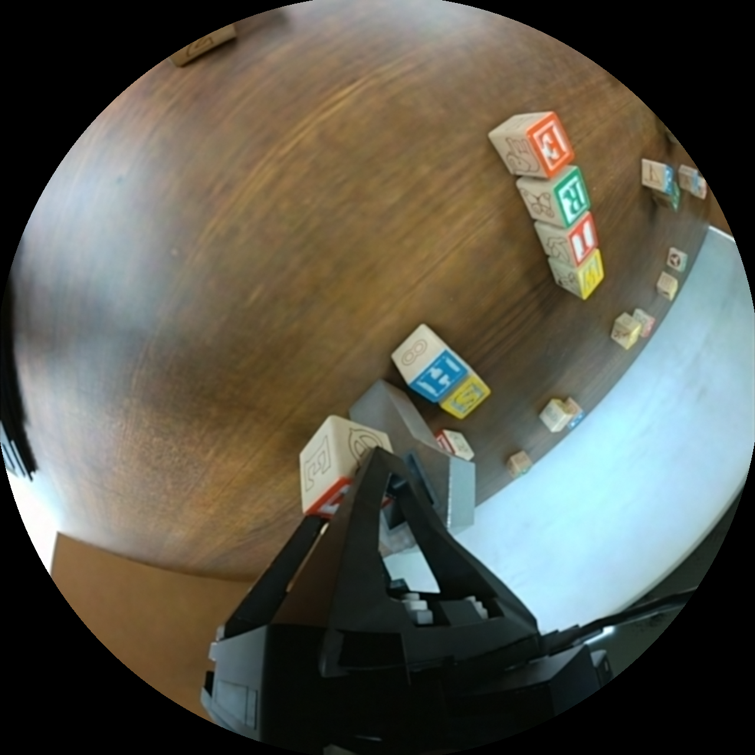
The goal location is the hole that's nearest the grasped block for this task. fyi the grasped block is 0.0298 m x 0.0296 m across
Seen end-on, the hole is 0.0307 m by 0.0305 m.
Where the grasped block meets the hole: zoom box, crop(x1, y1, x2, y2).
crop(280, 390, 510, 620)
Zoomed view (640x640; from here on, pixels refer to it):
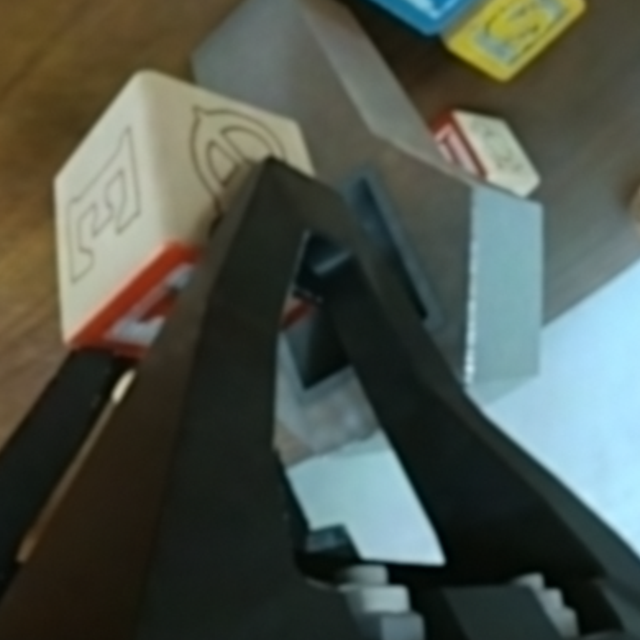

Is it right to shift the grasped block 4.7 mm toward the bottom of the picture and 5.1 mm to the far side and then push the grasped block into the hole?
Not yet. Swing the grasped block's back end 7.7° to the near side, pivoting on its leading end. Then make that move, and push it straight in.

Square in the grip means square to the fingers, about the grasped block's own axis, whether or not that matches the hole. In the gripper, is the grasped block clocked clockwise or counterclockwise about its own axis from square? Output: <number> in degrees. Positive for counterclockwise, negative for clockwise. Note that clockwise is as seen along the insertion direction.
1.0

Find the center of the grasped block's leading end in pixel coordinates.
(267, 247)

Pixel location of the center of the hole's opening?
(334, 286)

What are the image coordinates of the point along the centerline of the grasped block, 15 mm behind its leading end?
(188, 229)

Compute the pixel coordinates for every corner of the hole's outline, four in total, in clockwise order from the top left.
(258, 258), (364, 175), (429, 317), (303, 392)

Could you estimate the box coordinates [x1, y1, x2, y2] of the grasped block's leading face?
[202, 122, 354, 368]

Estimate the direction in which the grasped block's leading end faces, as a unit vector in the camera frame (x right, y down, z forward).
[0.78, 0.38, 0.50]

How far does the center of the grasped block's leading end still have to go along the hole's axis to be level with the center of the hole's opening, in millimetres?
24.2 mm

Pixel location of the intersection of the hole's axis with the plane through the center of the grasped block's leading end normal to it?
(240, 271)

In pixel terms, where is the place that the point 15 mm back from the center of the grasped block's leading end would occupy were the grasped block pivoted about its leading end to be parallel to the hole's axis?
(195, 232)

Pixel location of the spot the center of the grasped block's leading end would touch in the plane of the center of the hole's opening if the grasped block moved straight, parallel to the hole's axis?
(360, 264)
